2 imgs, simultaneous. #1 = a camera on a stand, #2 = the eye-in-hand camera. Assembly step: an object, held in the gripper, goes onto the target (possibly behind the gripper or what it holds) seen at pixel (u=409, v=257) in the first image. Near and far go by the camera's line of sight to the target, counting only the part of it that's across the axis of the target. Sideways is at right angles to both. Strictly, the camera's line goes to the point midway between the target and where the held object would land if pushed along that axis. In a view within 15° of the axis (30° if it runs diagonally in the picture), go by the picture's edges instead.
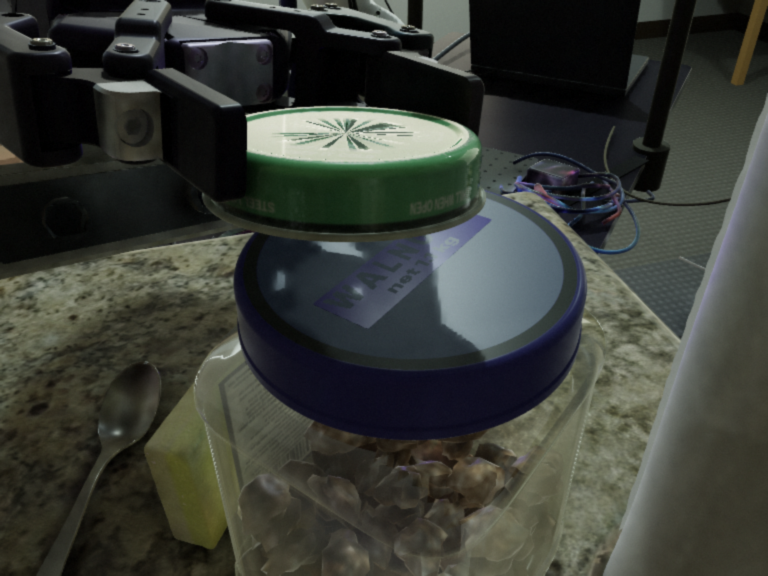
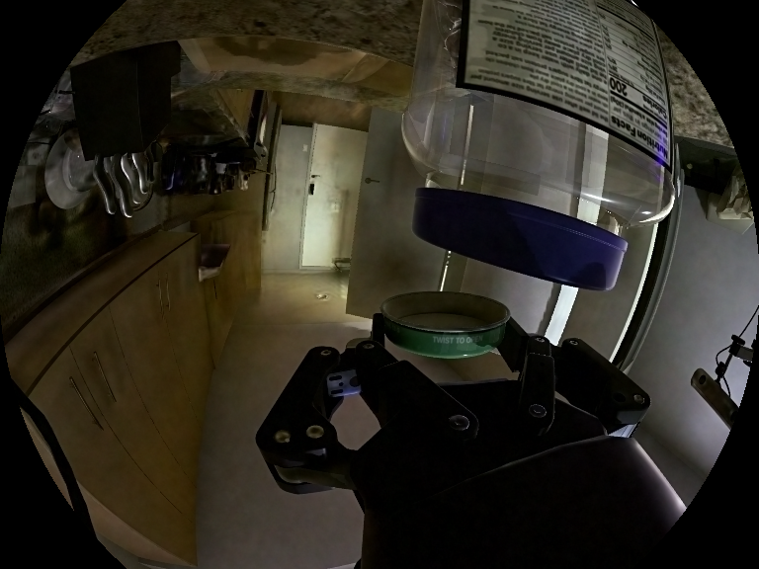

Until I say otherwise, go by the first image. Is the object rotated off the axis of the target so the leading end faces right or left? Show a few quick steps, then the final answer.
Leading end at (345, 192)
10 mm back along its center line: (345, 155)
If it were straight, that would be at (344, 158)
The difference has a component of 1.3 px right
At about 3.84 px/mm, that's 1.3 / 3.84 = 0.3 mm
Its back end leans asin(0.3 / 10) = 2° that way, so its leading end points left
Final answer: Left

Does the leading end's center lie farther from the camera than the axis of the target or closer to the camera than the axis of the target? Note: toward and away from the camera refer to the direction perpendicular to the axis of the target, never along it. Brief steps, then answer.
The first image: leading end at (345, 192), target at (409, 257)
The second image: leading end at (445, 305), target at (513, 253)
Let g be the gap along the axis, d the offset away from the first image's camera, and s the offset to the right in the first image
s ≈ -18.5 mm
In the first image it looks 17.0 mm out along the axis: 0.83 g + 0.55 d + 0.03 s = 17.0
In the second image it looks -29.3 mm across the axis (right is positive): 0.93 d + 0.37 s = -29.3
Solving: g = 37.2 mm, d = -24.1 mm
Final answer: Closer

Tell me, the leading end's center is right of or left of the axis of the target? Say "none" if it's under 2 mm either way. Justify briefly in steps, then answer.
Leading end at (345, 192), target at (409, 257)
Gap along the axis ≈ 37.1 mm
Pushed straight on, it lands at (350, 302)
Its miss has a component of 59.0 px left
Scale that way ≈ 3.19 px/mm
Offset = 59.0 / 3.19 = 18.5 mm
Final answer: Left

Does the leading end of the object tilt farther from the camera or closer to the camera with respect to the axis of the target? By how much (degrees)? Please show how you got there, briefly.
If it were straight, the object would be seen about 62° from end-on
It's seen about 73° from end-on
Its back end leans 73 - 62 = 11° farther from the camera, so its leading end points closer to the camera
Final answer: Closer, 11°
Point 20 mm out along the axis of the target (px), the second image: (504, 288)
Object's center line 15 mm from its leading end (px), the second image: (444, 330)
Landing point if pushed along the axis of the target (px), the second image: (460, 241)
